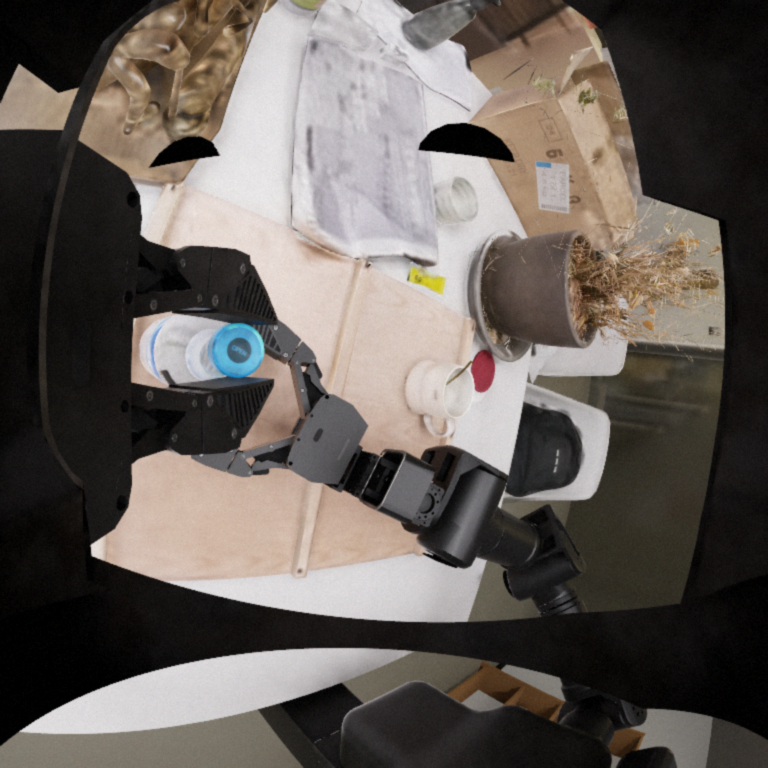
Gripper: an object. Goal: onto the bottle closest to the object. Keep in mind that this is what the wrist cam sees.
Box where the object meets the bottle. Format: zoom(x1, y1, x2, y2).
zoom(180, 280, 300, 400)
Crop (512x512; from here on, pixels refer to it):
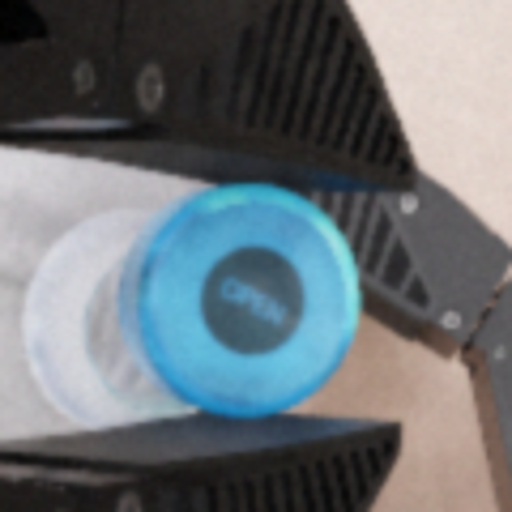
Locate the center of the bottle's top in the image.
(162, 328)
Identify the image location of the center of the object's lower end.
(225, 298)
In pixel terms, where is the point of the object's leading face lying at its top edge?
(242, 187)
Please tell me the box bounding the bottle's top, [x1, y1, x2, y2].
[77, 237, 245, 419]
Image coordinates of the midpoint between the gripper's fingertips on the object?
(315, 303)
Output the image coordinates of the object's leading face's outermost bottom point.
(210, 410)
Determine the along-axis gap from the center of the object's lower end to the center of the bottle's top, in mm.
4 mm
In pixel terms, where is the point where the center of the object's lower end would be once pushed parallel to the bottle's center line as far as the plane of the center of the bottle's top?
(216, 297)
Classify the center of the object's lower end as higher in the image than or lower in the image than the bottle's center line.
higher
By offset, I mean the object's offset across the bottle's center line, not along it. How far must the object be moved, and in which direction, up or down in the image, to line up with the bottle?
5 mm down
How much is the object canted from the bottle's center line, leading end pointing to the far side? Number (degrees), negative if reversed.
7
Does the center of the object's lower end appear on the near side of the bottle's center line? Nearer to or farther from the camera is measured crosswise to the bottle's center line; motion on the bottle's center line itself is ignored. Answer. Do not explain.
no
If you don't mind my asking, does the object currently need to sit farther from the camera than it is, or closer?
closer
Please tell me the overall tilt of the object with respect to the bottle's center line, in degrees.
7°
